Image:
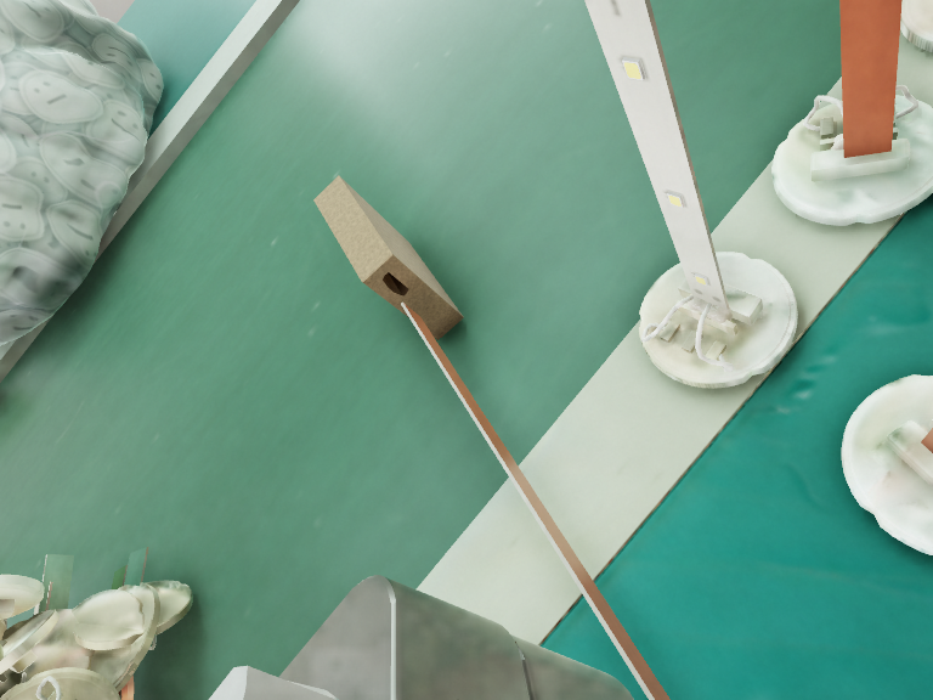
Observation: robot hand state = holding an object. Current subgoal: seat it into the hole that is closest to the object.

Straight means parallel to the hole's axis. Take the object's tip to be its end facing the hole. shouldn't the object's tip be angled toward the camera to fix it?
yes
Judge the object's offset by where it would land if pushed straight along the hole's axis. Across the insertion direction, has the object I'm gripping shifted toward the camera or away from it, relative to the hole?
It has shifted away from the camera.
